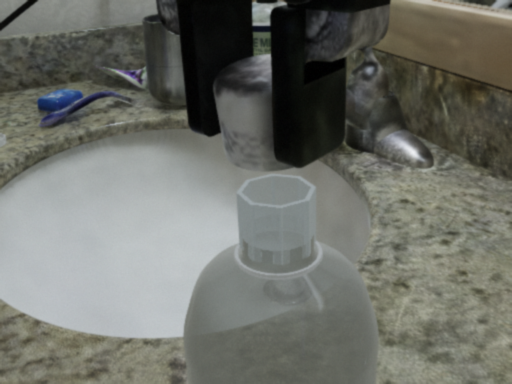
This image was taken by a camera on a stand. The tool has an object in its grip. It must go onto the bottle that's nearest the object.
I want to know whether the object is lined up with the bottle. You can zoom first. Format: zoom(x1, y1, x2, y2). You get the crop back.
zoom(170, 30, 420, 280)
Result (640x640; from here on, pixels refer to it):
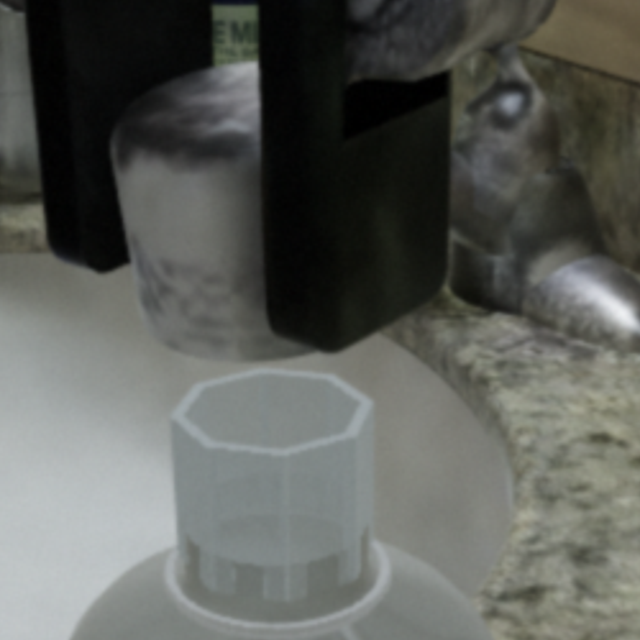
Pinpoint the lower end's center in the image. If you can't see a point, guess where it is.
[268, 293]
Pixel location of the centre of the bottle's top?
[272, 407]
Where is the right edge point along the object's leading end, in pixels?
[398, 279]
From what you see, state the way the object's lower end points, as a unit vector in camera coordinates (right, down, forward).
[0.13, 0.83, 0.55]
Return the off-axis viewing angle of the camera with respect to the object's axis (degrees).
61°
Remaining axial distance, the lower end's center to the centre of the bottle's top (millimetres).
14 mm
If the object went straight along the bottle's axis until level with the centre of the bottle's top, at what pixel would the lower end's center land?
[272, 406]
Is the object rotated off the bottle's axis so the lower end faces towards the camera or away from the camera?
Away
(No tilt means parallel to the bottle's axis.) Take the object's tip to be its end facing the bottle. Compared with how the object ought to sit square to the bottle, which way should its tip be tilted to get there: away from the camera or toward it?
Toward it
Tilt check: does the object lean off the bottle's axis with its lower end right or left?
Right
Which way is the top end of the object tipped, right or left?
It's tipped left.
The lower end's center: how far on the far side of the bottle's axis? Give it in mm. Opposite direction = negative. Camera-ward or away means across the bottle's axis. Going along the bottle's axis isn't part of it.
0
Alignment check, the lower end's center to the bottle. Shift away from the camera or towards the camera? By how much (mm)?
0 mm
